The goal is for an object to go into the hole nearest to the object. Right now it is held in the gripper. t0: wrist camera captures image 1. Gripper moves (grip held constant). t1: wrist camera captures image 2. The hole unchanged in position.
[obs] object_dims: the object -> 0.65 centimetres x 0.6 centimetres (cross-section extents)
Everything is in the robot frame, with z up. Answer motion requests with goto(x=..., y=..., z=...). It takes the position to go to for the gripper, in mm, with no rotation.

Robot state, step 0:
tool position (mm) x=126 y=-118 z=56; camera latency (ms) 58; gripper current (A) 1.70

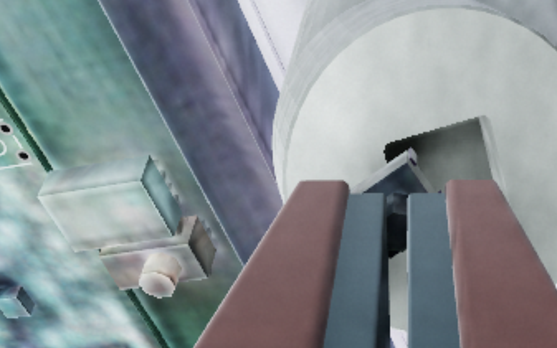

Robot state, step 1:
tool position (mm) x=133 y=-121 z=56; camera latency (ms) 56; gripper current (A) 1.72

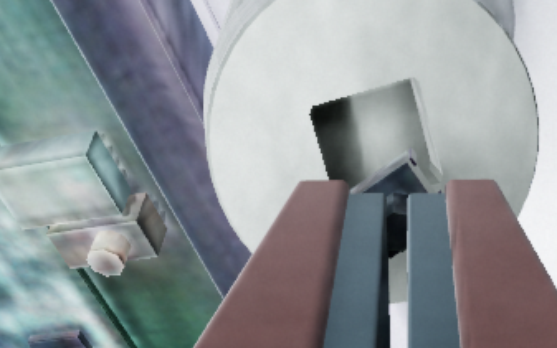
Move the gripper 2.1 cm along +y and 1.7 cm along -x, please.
goto(x=116, y=-100, z=56)
